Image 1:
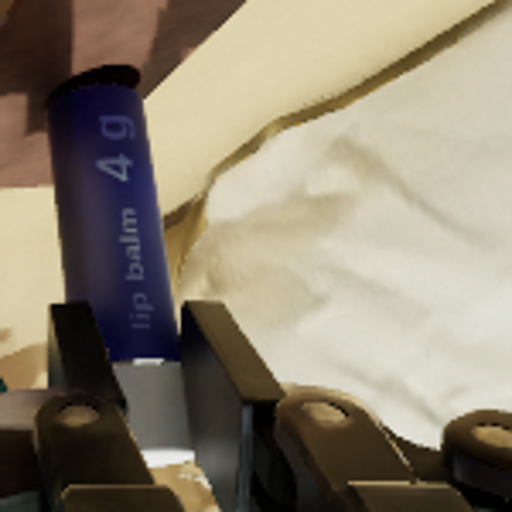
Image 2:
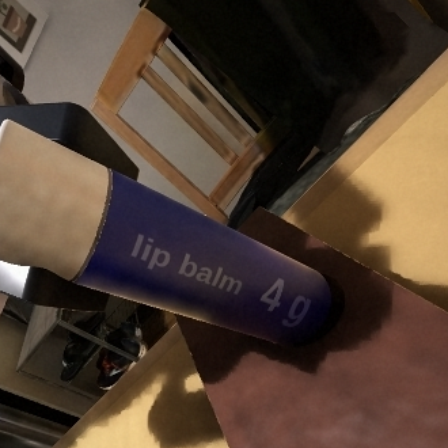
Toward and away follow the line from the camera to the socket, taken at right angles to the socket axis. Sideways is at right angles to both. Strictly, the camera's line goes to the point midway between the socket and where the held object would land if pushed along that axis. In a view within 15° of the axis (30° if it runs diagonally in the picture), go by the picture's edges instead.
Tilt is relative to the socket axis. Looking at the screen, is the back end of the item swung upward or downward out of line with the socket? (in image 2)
downward

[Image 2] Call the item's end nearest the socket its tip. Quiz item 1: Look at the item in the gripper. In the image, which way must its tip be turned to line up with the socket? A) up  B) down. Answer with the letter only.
B

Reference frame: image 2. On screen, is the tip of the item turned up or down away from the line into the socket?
up
